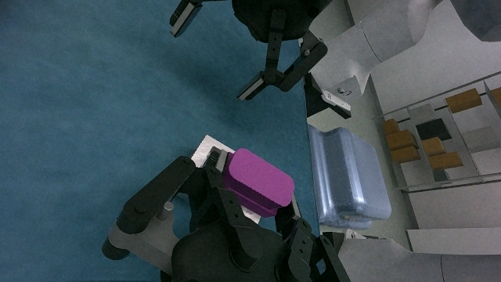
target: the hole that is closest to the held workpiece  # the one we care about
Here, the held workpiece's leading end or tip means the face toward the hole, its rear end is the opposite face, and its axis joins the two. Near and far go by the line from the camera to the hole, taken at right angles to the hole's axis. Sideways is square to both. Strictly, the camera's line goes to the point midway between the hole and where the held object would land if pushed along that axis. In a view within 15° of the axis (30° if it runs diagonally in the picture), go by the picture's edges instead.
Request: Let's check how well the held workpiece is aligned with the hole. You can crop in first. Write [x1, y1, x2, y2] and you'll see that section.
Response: [150, 120, 310, 280]
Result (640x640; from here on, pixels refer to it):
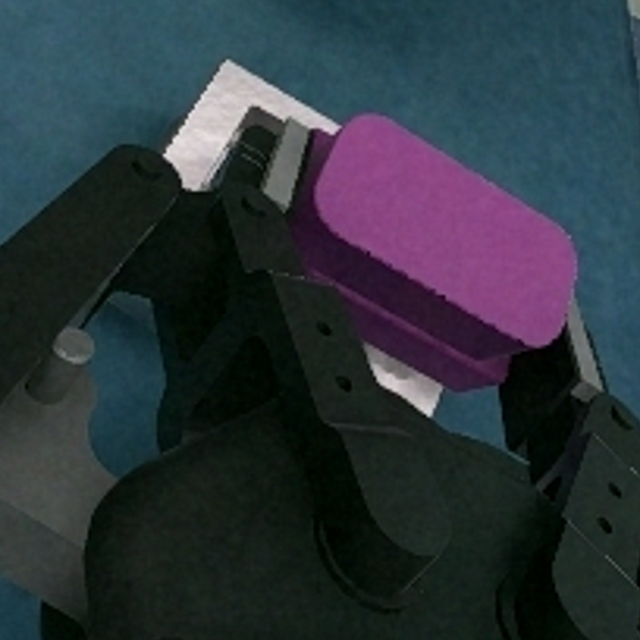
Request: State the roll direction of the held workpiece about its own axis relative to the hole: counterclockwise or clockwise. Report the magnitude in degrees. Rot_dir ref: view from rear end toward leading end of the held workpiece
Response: Counterclockwise, 1.1°
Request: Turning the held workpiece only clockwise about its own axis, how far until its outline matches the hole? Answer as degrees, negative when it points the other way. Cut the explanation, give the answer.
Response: +1.1
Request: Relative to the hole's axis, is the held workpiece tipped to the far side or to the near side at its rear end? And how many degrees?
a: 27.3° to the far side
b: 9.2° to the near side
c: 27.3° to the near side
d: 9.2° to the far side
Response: d
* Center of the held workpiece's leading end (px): (372, 272)
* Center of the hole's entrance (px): (331, 220)
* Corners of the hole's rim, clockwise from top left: (252, 102), (464, 227), (414, 342), (184, 213)
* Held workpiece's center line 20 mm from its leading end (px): (411, 251)
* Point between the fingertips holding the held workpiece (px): (408, 237)
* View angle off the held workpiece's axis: 28.3°
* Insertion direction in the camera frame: [-0.33, 0.34, 0.88]
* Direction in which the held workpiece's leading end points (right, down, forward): [-0.45, 0.41, 0.80]
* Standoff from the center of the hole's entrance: 10.1 mm
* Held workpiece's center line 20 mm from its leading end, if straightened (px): (400, 259)
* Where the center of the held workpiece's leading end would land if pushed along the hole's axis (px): (360, 278)
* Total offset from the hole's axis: 15.8 mm
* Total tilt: 9.2°
